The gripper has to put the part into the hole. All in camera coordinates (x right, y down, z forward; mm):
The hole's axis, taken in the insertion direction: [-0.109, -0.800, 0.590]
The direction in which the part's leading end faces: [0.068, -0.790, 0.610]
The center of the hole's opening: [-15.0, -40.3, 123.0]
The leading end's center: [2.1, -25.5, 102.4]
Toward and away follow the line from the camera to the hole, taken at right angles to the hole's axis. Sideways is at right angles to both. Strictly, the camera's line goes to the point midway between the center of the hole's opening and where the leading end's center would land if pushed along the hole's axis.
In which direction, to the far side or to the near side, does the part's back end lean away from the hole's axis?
Near side
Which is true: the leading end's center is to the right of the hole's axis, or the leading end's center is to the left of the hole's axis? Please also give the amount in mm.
Right, 15 mm
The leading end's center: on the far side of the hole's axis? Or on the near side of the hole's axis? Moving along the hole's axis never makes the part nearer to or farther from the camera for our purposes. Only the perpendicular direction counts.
Near side
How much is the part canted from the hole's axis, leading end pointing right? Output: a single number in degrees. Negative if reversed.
+10.1
